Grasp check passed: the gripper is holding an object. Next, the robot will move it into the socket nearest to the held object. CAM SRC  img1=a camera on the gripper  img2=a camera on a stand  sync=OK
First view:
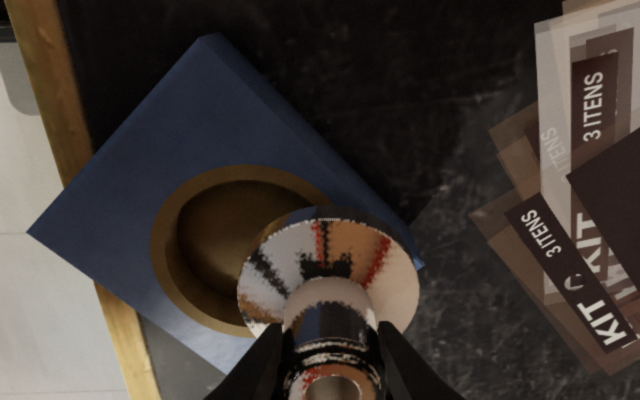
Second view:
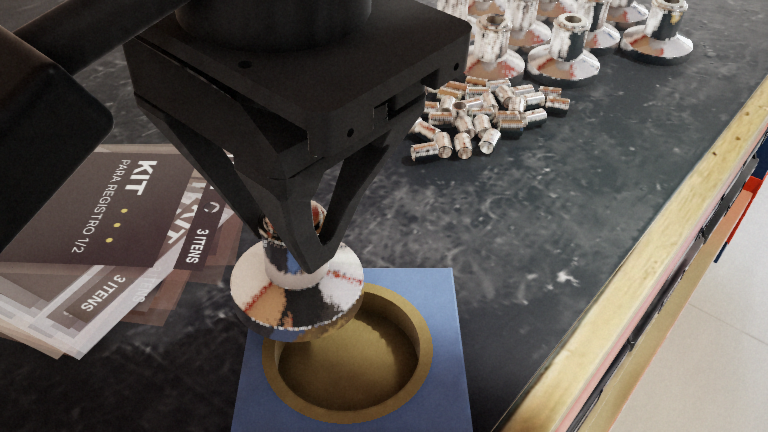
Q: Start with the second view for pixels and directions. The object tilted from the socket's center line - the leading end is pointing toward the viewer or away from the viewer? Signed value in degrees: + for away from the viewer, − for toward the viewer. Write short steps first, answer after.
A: If it were straight, the object would be seen about 41° from end-on
It's seen about 42° from end-on
Its back end leans 42 - 41 = 1° away from the viewer, so its leading end points toward the viewer
Answer: -1
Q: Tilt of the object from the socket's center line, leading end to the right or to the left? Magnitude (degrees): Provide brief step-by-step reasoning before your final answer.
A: Leading end at [298, 289]
10 mm back along its center line: [297, 273]
If it were straight, that would be at [296, 273]
The difference has a component of 0.7 px to the right
At about 2.4 px/mm, that's 0.7 / 2.4 = 0.3 mm
Its back end leans asin(0.3 / 10) = 2° that way, so its leading end points to the left
Answer: left, 2°
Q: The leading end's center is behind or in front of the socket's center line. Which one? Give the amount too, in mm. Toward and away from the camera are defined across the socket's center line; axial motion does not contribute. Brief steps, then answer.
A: The second view: leading end at [298, 289], socket at [347, 345]
The first view: leading end at [327, 282], socket at [252, 259]
Let g be the gap along the axis, d the offset away from the second view's camera, and s the offset to the right in the second view
s ≈ -19.0 mm
In the second view it looks 25.0 mm out along the axis: 0.58 g + 0.81 d + 0.05 s = 25.0
In the first view it looks 25.3 mm across the axis (right is positive): 0.91 d - 0.42 s = 25.3
Solving: g = 18.2 mm, d = 19.0 mm
Answer: behind, 19.0 mm
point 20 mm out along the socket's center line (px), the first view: [244, 293]
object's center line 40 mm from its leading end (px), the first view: [331, 385]
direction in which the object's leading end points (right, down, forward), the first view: [-0.01, -0.44, 0.90]
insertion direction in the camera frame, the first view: [-0.01, -0.41, 0.91]
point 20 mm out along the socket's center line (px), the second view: [346, 316]
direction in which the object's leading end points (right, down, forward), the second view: [-0.04, 0.75, 0.66]
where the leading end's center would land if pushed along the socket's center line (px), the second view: [301, 315]
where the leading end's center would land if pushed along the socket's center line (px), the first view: [326, 254]
